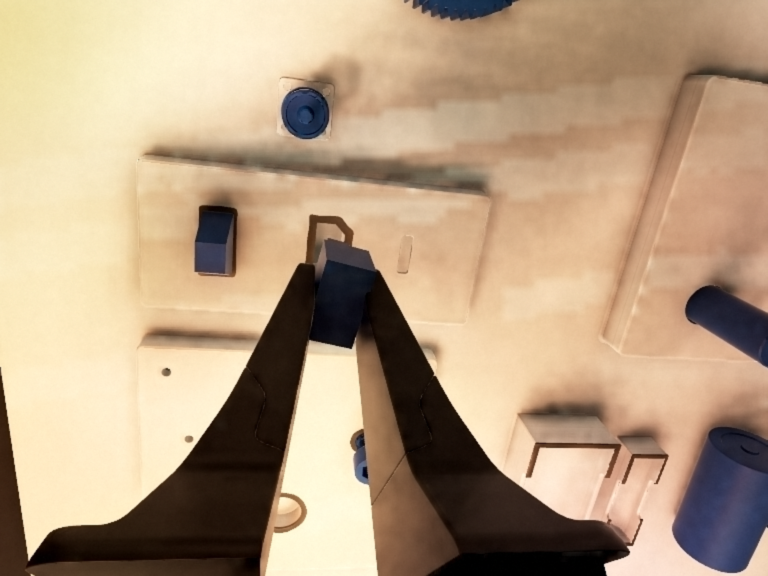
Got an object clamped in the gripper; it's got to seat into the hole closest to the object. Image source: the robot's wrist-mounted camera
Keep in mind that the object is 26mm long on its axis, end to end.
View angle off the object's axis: 20°
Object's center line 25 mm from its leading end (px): (339, 303)
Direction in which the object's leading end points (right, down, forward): [-0.14, -0.37, 0.92]
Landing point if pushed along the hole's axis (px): (327, 234)
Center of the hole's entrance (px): (329, 249)

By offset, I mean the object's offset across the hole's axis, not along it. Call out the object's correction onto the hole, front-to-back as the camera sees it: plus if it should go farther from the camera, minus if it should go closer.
+5.5 mm

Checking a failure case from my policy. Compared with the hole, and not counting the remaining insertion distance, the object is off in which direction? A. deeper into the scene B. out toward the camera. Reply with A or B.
B
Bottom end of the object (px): (333, 268)
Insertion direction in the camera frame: [-0.15, -0.37, 0.92]
